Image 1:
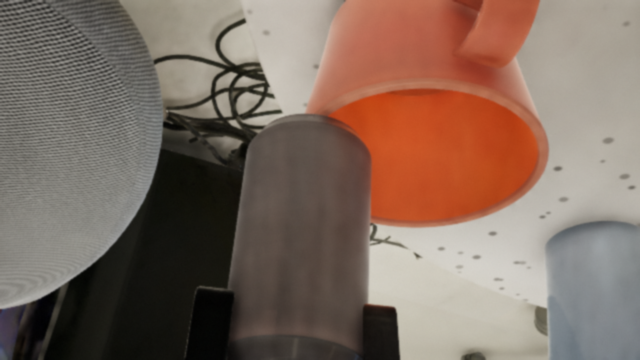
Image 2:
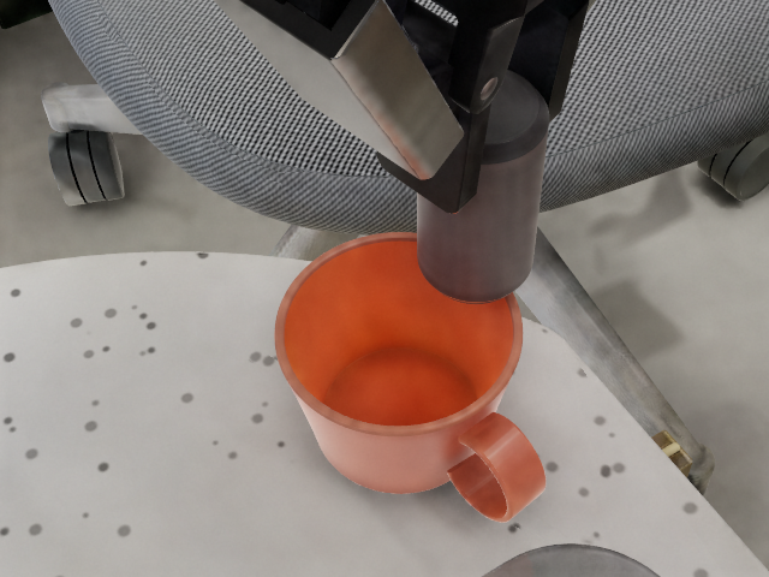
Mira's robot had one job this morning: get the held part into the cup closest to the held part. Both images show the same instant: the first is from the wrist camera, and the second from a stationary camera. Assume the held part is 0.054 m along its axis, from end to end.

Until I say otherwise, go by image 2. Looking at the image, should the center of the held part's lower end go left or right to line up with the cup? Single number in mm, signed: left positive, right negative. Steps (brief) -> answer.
Leading end at (474, 265), cup at (398, 326)
Gap along the axis ≈ 0.1 mm
Pushed straight in, it lands at (474, 265)
Its miss has a component of 75.6 px right
Scale that way ≈ 4.21 px/mm
Offset = 75.6 / 4.21 = 18.0 mm
Answer: 18.0
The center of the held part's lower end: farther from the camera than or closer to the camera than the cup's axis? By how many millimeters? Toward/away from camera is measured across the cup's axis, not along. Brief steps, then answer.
Image 2: leading end at (474, 265), cup at (398, 326)
Image 1: leading end at (310, 146), cup at (418, 166)
Let g be the gap along the axis, d the offset away from image 2's camera, and s the offset to the right in image 2
s ≈ 18.0 mm
In image 2 it looks 14.2 mm out along the axis: 0.58 g + 0.81 d - 0.04 s = 14.2
In image 1 it looks -24.0 mm across the axis (right is positive): -0.92 d - 0.4 s = -24.0
Solving: g = 0.2 mm, d = 18.3 mm
Answer: 18.3 mm farther
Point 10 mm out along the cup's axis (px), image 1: (419, 202)
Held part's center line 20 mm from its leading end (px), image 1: (304, 223)
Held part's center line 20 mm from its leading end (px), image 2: (477, 210)
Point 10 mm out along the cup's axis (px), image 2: (397, 300)
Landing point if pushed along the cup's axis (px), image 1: (310, 145)
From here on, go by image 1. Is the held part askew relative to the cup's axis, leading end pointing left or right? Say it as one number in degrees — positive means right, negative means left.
0
